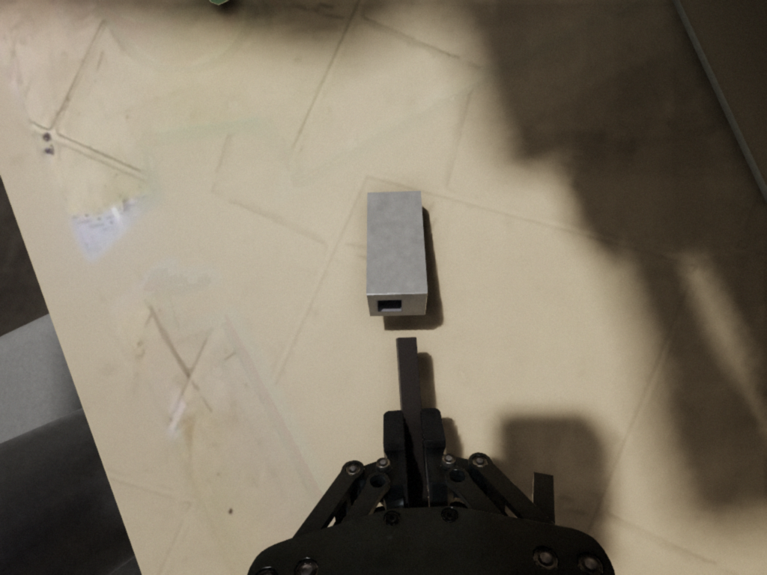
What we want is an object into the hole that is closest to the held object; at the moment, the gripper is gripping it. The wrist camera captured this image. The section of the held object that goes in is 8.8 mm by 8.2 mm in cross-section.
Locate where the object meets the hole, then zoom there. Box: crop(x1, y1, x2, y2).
crop(330, 260, 480, 410)
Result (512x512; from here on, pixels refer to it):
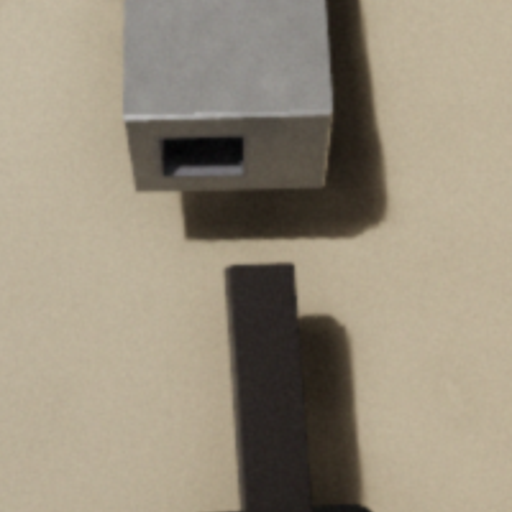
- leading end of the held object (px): [258, 264]
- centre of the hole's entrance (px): [202, 157]
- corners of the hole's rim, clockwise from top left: [158, 138], [242, 136], [243, 174], [163, 176]
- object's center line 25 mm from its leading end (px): [269, 475]
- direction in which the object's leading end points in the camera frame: [-0.05, -0.99, 0.13]
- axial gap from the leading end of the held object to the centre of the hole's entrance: 11 mm
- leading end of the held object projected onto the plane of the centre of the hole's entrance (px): [254, 178]
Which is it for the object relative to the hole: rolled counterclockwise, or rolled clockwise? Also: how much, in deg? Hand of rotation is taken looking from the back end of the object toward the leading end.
clockwise, 4.5°
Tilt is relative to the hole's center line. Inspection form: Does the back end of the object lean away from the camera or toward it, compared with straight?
The back end leans 20.9° away from the camera.
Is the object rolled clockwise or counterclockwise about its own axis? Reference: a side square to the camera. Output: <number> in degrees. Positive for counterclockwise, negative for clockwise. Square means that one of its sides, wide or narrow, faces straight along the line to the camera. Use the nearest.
-5.9
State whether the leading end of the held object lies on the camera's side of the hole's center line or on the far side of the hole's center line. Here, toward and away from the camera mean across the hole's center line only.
far side
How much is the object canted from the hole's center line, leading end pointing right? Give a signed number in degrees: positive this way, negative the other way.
-1.4
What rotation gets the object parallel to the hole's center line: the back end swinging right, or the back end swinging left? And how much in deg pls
left, 1.4°
